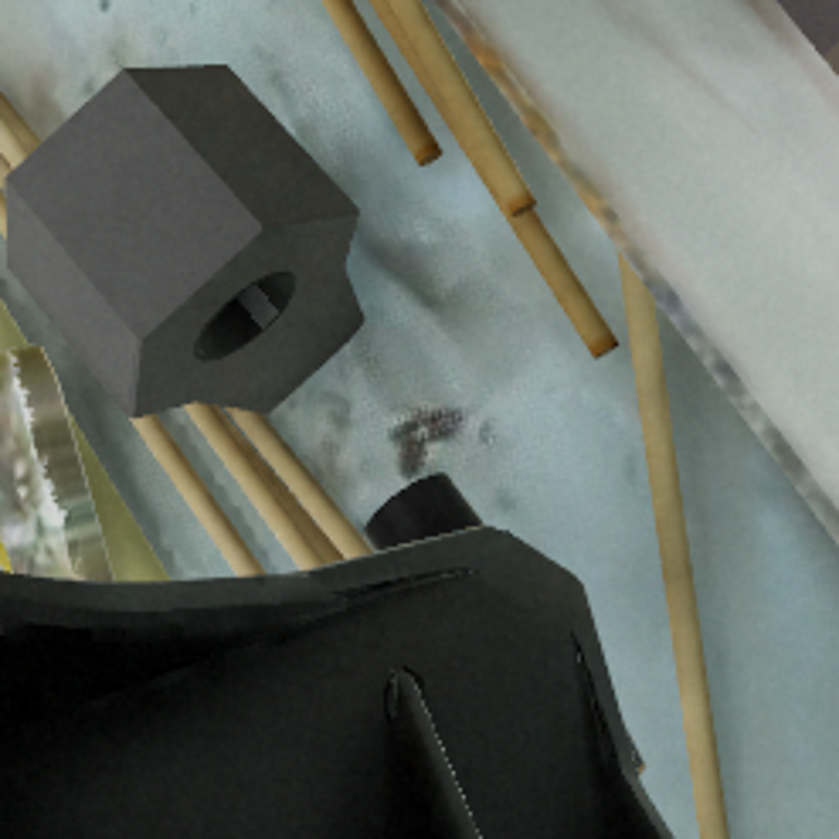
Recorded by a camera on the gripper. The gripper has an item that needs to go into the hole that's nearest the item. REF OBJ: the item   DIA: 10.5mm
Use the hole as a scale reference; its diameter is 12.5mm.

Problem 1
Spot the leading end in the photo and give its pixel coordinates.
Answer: (407, 507)
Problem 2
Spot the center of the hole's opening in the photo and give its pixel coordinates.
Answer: (245, 317)
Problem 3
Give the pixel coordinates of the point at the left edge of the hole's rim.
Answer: (201, 355)
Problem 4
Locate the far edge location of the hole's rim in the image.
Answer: (259, 332)
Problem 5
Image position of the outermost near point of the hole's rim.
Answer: (231, 300)
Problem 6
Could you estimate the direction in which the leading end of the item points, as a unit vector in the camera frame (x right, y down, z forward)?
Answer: [-0.54, -0.72, 0.44]
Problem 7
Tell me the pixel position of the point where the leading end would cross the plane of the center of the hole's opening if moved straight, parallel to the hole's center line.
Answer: (234, 305)
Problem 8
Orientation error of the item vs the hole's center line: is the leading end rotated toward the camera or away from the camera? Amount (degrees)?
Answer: away, 6.1°
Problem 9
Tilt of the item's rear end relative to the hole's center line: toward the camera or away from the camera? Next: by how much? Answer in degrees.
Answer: toward, 6.1°
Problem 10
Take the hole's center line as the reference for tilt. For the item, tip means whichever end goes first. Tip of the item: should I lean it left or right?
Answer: Left.
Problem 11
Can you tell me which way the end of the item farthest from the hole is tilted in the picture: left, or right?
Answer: Left
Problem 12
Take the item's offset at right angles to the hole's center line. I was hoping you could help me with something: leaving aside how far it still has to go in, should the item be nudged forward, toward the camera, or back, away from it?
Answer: back
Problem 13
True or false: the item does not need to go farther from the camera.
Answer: False
